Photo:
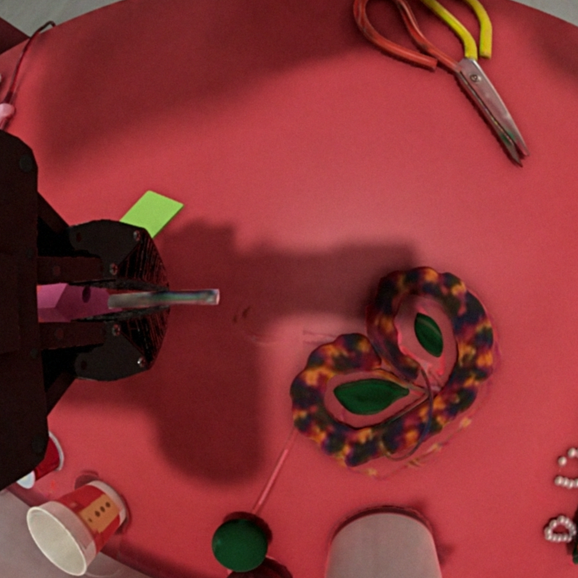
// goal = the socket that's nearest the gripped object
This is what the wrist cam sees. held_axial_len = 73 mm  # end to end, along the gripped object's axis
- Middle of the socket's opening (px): [86, 294]
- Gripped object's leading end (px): [110, 301]
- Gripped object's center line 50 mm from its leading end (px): [180, 298]
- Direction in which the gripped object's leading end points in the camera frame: [-0.99, 0.02, 0.10]
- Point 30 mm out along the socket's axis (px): [119, 292]
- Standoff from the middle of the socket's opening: 23.1 mm
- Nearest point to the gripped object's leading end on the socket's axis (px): [111, 292]
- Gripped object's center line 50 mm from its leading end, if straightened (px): [177, 300]
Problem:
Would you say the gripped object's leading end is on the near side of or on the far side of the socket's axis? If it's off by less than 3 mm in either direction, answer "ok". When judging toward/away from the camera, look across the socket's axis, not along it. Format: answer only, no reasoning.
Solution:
ok
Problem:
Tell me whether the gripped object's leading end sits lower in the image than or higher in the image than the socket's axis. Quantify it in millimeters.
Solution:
Lower, 5.5 mm
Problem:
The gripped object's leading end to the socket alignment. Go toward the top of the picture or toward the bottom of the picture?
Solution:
Up
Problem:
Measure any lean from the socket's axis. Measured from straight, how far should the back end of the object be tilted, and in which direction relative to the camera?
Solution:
5°, toward the camera
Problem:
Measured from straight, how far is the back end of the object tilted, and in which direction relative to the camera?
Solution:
5°, away from the camera
